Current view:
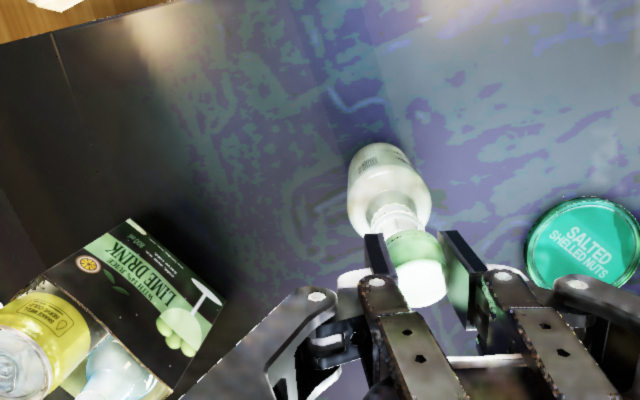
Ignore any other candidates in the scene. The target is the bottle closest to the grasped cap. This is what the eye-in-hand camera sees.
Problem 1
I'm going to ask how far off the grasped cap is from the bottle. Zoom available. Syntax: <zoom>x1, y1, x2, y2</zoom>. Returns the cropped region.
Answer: <zoom>330, 220, 450, 340</zoom>
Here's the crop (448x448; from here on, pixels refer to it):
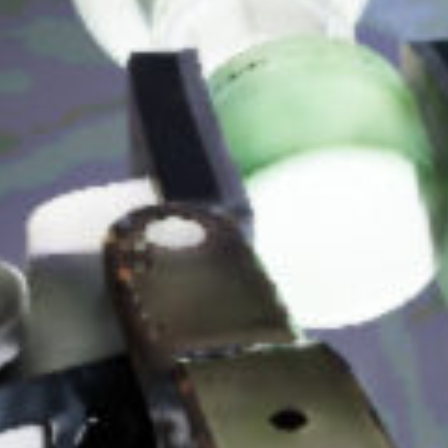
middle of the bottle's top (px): (267, 118)
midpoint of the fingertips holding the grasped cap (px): (298, 128)
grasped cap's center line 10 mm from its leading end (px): (314, 185)
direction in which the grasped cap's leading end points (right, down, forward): [0.00, -0.50, 0.87]
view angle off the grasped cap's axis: 39 deg
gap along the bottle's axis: 4 mm
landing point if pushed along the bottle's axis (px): (292, 113)

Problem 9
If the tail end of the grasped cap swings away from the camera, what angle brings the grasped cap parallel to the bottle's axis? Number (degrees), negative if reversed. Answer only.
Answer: -15

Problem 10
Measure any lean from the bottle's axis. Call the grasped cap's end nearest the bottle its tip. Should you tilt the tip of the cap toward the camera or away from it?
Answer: away

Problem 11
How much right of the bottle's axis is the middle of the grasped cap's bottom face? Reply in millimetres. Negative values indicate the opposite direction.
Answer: 3

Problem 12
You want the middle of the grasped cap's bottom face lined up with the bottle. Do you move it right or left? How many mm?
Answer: 3 mm left
